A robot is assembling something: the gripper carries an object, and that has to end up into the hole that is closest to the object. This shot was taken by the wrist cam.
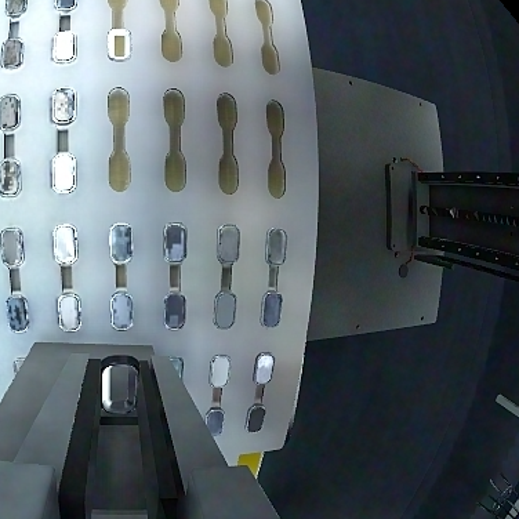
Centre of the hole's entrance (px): (117, 420)
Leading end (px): (118, 411)
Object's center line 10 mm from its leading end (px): (119, 379)
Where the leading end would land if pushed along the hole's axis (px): (117, 425)
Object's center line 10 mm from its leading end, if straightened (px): (119, 375)

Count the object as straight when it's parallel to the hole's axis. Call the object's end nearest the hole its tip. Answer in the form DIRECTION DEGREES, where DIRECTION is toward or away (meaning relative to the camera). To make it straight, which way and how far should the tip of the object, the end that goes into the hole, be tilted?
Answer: toward 11

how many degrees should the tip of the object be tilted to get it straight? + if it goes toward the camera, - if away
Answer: +11°

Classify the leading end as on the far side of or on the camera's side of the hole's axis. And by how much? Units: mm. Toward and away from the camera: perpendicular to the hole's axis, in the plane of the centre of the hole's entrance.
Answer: 2.2 mm to the camera's side

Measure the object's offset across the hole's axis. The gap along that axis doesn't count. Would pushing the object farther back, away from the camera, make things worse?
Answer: No

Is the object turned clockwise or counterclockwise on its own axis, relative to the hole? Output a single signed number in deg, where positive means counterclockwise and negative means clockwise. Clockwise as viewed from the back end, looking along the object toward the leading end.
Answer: 2
